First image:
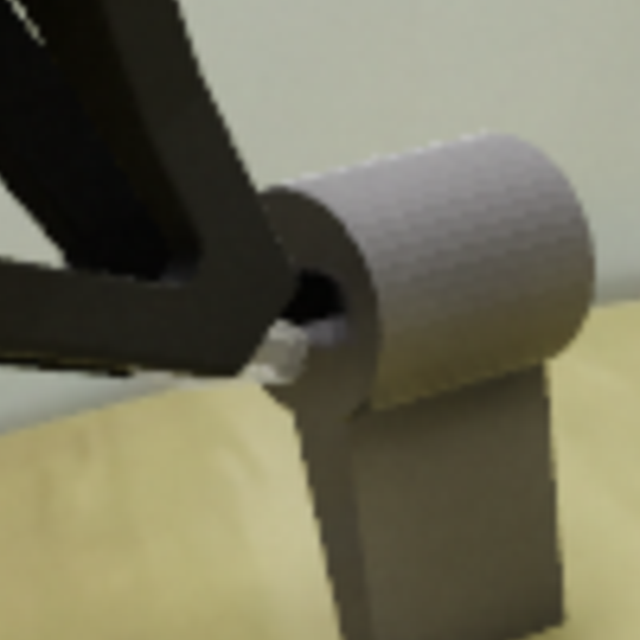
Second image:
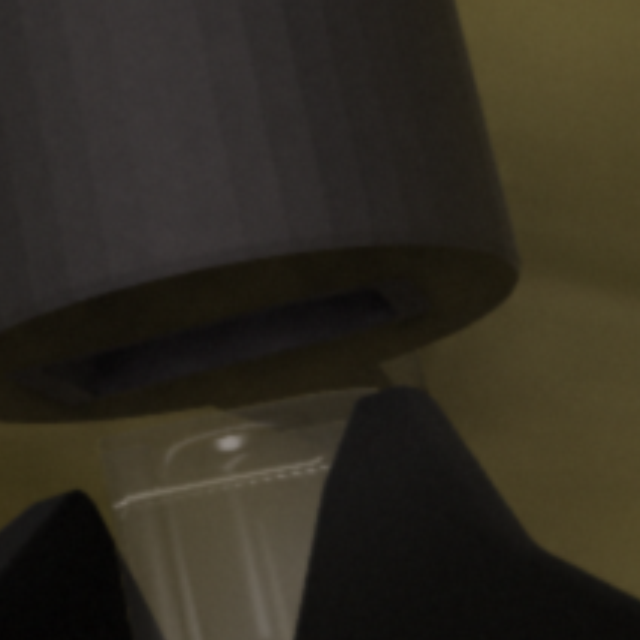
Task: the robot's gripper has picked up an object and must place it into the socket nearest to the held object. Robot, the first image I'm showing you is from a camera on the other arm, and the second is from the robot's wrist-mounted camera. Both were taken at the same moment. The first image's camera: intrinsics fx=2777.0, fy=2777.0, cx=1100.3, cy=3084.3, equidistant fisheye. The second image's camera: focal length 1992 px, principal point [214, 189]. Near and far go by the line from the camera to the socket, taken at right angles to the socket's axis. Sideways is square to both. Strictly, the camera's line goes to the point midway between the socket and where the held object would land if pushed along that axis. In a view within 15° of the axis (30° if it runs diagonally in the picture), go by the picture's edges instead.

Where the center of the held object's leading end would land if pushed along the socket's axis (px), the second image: [229, 358]
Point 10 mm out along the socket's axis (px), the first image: [222, 329]
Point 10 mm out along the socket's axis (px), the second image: [264, 529]
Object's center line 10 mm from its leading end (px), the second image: [282, 599]
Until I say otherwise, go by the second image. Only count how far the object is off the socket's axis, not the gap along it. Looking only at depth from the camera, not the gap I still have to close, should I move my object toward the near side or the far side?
Toward the near side.
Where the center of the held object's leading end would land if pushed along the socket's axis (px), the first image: [299, 332]
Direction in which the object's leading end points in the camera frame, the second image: [-0.19, -0.81, 0.55]
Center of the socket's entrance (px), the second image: [226, 343]
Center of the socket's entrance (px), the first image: [299, 306]
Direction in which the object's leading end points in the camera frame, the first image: [0.61, -0.61, 0.51]
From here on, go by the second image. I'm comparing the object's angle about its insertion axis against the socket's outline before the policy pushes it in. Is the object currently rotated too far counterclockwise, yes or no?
No.
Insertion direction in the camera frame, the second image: [-0.19, -0.93, 0.30]
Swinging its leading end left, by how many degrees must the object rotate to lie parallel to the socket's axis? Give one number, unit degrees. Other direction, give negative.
-1.4
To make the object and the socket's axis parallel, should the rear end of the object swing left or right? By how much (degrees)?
1.4° left
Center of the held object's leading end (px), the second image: [243, 429]
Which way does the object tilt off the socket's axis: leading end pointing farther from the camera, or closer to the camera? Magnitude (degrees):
16.0° farther
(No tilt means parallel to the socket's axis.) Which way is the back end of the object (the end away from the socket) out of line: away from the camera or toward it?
Toward it
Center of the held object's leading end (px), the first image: [268, 342]
